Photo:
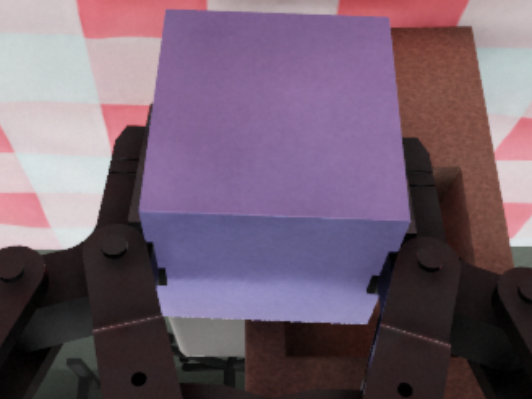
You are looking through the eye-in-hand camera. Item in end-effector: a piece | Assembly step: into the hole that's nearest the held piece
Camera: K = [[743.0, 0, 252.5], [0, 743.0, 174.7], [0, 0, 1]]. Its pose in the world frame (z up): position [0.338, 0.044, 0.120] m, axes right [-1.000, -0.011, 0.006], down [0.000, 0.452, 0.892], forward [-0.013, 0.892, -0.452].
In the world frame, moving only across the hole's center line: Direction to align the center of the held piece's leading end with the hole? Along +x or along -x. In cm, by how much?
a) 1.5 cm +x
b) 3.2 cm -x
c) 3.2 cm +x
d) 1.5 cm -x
b
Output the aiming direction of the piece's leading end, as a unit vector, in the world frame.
[0.02, 0.99, 0.11]
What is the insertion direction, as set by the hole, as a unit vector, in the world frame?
[0.00, 1.00, 0.00]
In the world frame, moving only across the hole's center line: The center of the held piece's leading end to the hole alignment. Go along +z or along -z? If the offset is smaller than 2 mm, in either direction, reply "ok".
+z
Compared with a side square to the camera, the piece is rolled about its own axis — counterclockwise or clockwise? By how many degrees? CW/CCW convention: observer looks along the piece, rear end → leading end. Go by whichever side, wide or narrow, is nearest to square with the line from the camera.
4° counterclockwise
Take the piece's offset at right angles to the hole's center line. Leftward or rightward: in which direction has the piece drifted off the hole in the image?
Leftward
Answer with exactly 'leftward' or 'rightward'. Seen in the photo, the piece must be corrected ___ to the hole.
rightward
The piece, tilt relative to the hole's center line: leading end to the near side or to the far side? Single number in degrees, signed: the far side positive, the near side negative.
-6
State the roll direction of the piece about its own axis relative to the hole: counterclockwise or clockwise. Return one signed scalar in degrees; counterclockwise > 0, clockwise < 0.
-2
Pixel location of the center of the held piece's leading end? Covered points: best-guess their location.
(265, 226)
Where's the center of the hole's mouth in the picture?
(378, 256)
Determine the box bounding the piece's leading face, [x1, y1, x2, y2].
[159, 140, 367, 325]
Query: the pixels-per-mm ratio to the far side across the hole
3.3
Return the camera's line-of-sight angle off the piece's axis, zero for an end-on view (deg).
29
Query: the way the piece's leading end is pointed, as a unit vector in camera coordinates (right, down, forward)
[-0.03, 0.55, 0.84]
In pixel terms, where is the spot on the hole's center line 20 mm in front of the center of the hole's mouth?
(391, 228)
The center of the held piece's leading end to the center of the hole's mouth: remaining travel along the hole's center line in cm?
1.5 cm
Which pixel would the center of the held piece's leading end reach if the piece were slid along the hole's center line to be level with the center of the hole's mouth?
(264, 246)
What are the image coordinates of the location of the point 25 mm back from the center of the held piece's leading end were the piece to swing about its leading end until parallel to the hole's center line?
(268, 184)
